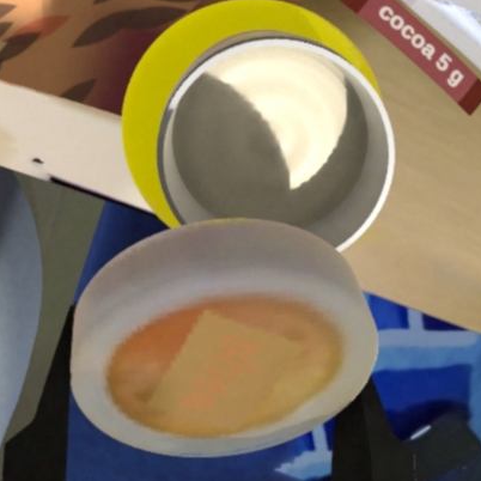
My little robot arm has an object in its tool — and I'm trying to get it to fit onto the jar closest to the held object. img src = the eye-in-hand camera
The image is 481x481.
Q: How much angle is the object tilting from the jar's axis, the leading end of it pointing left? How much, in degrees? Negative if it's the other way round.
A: 6.7

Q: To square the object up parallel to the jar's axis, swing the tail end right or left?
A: Left

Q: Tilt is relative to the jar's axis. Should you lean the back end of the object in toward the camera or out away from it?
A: toward

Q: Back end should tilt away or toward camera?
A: toward

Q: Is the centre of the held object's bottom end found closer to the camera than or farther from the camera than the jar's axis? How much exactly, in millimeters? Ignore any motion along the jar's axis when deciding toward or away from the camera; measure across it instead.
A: 33 mm farther

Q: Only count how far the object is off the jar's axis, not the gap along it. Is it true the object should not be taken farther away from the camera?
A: Yes

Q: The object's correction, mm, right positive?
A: 18 mm
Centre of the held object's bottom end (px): (219, 331)
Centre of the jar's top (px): (277, 161)
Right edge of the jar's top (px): (395, 152)
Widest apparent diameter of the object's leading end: 289 px
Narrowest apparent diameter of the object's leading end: 188 px
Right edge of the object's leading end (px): (359, 307)
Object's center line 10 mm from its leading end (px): (225, 365)
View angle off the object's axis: 50.5°
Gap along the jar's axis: 25 mm
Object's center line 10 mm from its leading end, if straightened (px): (218, 355)
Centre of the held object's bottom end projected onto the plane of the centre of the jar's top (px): (221, 283)
